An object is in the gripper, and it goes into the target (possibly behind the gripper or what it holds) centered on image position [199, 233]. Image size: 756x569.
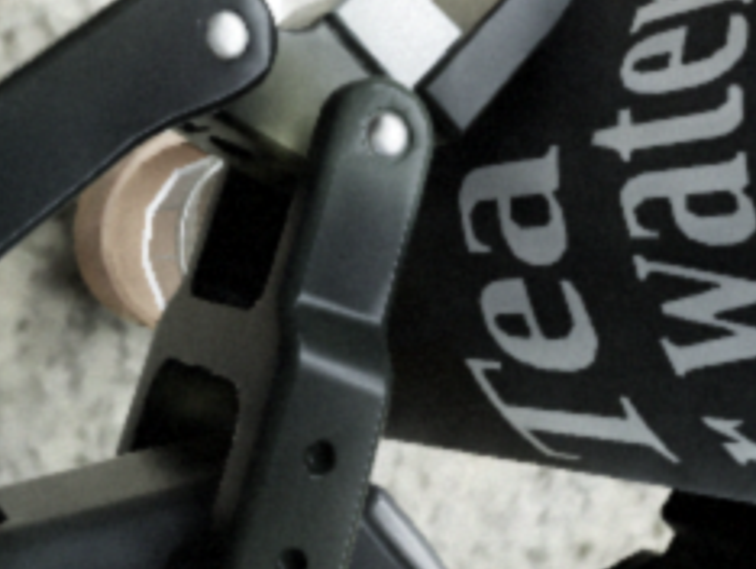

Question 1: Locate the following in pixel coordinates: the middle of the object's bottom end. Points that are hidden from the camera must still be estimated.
(226, 247)

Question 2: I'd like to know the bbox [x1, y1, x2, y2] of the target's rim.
[111, 141, 281, 327]

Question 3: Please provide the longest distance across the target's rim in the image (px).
188 px

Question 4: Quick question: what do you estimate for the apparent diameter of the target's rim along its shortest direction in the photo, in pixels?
169 px

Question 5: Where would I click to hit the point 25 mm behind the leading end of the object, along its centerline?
(286, 241)

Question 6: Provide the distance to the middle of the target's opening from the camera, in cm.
25.1 cm

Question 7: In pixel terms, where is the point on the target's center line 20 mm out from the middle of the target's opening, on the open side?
(235, 236)

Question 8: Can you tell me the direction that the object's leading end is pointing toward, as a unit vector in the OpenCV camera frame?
[-0.50, 0.20, 0.84]

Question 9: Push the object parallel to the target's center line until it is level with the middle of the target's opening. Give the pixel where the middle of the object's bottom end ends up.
(210, 245)

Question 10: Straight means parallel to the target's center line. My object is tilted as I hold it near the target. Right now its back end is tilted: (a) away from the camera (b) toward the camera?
a

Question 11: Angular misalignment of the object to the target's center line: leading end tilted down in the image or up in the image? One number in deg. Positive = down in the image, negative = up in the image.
5.6

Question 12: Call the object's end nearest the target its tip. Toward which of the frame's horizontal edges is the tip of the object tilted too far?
Toward the bottom edge

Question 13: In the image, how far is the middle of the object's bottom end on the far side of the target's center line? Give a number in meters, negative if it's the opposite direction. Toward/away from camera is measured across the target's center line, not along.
0.003

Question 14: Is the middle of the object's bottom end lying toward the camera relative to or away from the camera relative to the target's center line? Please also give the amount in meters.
Away, 0.003 m
